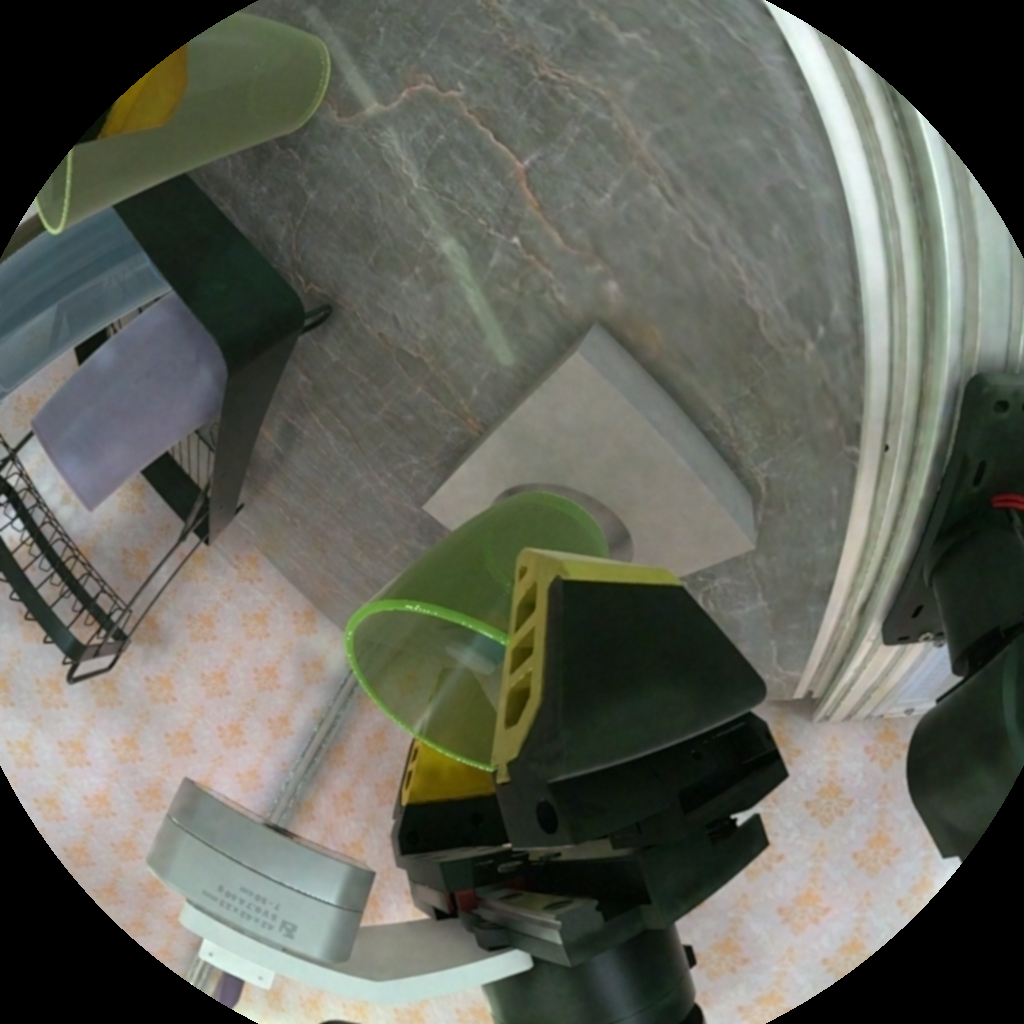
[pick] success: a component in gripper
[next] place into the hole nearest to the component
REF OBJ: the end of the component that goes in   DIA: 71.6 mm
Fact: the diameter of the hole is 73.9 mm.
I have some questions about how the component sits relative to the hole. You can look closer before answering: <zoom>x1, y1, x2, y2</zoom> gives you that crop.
<zoom>320, 370, 780, 830</zoom>
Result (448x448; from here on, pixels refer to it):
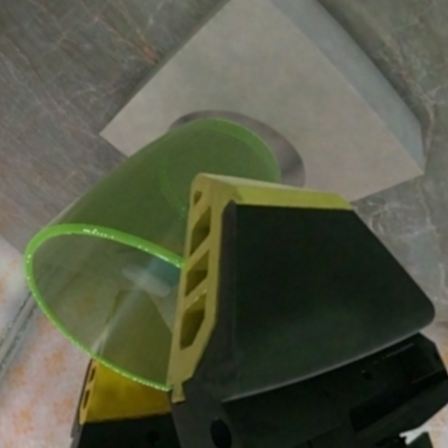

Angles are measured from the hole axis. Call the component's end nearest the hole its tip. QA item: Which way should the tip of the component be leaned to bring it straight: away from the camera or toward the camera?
The tip should be leaned 17.5° toward the camera.

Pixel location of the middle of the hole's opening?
(231, 167)

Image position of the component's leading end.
(218, 175)

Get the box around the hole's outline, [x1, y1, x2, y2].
[163, 110, 305, 211]

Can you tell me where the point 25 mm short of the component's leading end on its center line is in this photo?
(201, 206)

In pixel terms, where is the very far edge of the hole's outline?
(216, 203)

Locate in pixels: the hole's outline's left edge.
(163, 139)

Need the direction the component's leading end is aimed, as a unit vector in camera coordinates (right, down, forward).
[0.35, -0.45, 0.82]

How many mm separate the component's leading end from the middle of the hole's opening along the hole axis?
9.1 mm

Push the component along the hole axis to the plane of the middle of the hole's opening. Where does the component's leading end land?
(224, 162)

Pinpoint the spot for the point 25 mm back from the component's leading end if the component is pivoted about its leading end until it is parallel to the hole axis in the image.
(200, 218)
